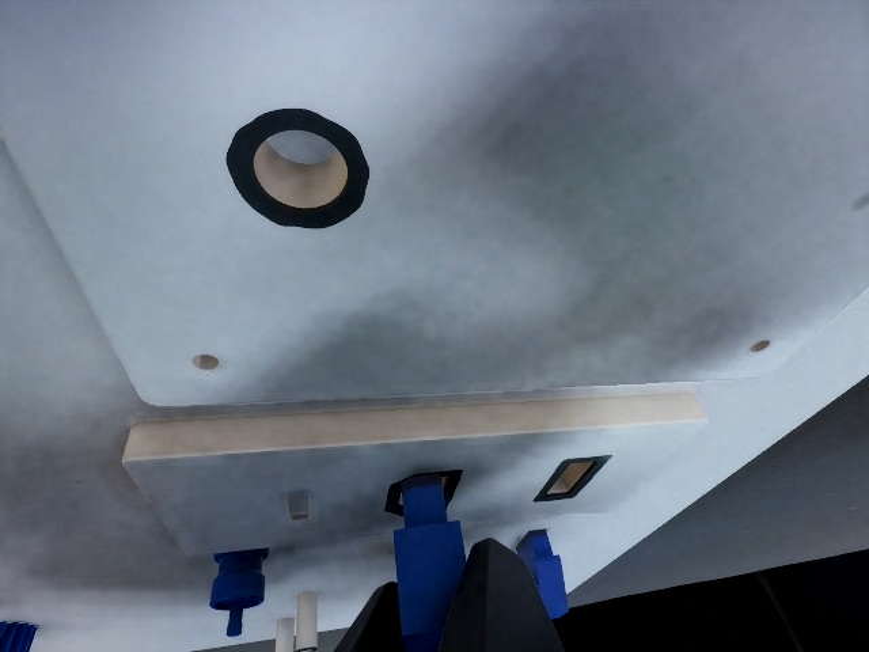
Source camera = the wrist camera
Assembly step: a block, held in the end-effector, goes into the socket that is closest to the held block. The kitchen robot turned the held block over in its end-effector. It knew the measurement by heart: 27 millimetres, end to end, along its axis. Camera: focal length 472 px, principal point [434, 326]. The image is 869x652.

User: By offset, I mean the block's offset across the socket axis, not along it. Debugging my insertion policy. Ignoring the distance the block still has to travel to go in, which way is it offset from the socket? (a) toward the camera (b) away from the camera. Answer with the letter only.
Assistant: a

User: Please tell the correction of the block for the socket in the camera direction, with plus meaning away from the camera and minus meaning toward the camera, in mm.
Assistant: +8.8 mm

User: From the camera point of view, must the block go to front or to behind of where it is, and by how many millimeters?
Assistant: To behind, 8.8 mm
